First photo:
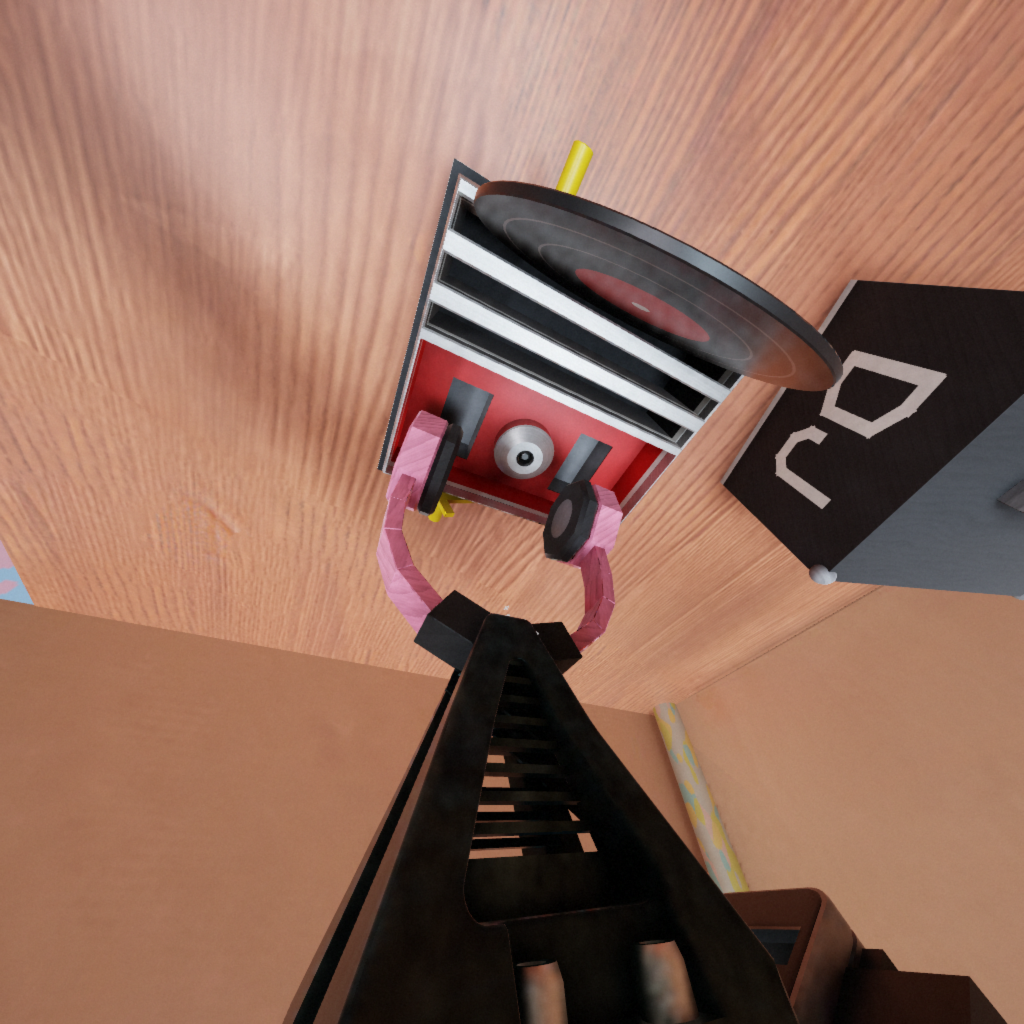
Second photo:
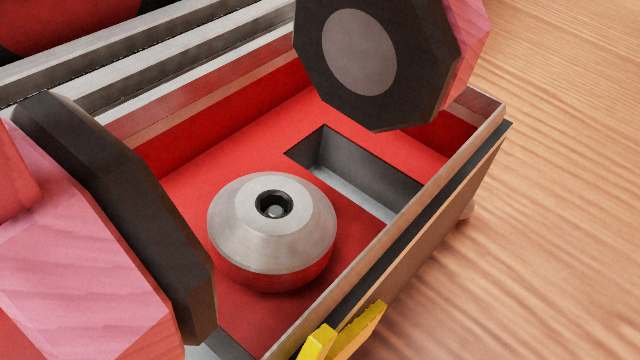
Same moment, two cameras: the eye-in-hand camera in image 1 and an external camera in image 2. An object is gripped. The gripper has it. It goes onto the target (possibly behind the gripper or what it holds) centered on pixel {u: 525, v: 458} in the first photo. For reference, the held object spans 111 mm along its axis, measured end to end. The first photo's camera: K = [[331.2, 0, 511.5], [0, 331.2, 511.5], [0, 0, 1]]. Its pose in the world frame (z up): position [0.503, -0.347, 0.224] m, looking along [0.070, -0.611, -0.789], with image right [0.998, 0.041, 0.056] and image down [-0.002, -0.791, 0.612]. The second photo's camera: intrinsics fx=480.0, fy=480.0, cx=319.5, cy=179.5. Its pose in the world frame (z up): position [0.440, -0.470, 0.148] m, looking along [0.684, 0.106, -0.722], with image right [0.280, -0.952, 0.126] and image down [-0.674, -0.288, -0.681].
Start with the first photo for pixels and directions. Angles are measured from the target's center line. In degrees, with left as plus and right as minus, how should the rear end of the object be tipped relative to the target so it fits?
-4°
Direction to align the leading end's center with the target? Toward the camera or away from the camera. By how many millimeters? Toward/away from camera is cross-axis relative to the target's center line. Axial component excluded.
Away, 1.8 mm
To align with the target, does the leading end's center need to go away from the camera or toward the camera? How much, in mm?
Away, 1.8 mm
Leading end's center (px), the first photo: (508, 474)
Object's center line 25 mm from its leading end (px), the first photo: (506, 500)
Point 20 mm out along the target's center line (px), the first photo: (528, 475)
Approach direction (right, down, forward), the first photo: [-0.06, -0.61, 0.79]
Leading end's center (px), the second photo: (263, 186)
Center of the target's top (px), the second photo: (274, 203)
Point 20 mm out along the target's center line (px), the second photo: (278, 152)
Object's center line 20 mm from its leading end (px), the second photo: (264, 126)
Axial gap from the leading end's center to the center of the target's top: 19.0 mm
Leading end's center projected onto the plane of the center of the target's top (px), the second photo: (260, 233)
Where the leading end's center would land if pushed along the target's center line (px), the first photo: (506, 458)
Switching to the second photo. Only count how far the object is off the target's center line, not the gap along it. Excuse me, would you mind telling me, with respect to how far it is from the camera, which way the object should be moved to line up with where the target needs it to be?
Farther from the camera
